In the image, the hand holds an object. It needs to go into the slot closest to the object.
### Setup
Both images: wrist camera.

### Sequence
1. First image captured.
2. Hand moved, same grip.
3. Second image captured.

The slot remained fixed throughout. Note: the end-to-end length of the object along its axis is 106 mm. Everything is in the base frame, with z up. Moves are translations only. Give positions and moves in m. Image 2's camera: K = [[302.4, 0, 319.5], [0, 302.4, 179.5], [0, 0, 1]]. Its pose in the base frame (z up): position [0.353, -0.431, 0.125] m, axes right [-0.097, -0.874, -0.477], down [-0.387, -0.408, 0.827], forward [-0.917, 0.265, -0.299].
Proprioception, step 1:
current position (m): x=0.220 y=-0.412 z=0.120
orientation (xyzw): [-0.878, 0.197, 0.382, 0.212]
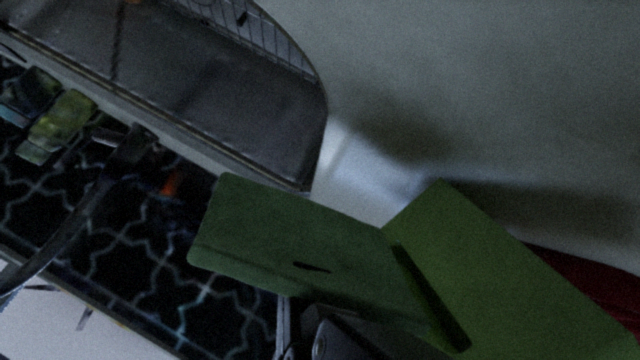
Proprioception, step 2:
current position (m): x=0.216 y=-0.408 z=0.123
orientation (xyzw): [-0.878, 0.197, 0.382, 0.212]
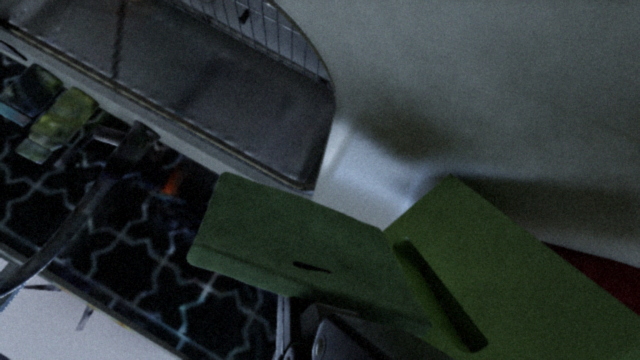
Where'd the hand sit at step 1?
x=0.220 y=-0.412 z=0.120
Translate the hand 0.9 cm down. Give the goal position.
x=0.216 y=-0.408 z=0.114
